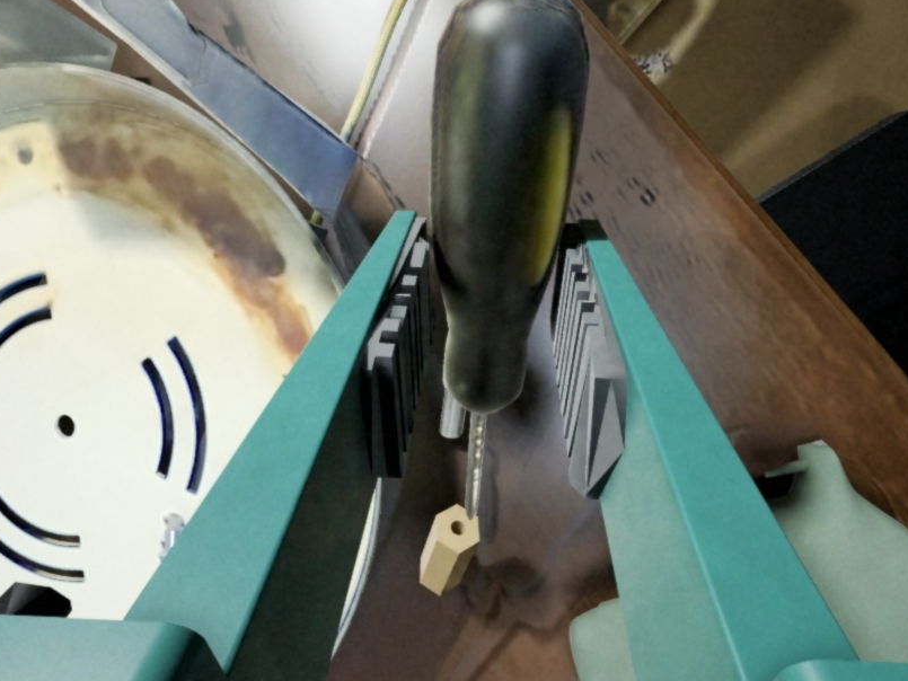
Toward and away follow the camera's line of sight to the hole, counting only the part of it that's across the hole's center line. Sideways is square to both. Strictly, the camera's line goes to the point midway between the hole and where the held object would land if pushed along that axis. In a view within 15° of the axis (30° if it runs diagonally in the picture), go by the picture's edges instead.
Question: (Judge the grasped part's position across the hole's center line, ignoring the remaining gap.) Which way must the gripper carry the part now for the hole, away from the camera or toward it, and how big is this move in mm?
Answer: Away from the camera, 1.7 mm.
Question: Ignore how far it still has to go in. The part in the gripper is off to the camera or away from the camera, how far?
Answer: To the camera, 1.7 mm.
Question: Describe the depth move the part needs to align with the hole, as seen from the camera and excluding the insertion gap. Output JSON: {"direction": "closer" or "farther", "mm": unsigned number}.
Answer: {"direction": "farther", "mm": 1.7}
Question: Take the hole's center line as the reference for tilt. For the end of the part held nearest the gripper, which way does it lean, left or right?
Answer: left
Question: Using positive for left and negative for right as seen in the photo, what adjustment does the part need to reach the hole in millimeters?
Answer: +2.5 mm
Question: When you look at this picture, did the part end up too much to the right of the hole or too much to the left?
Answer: right
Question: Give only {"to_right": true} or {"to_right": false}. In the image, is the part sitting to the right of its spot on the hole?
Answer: {"to_right": true}
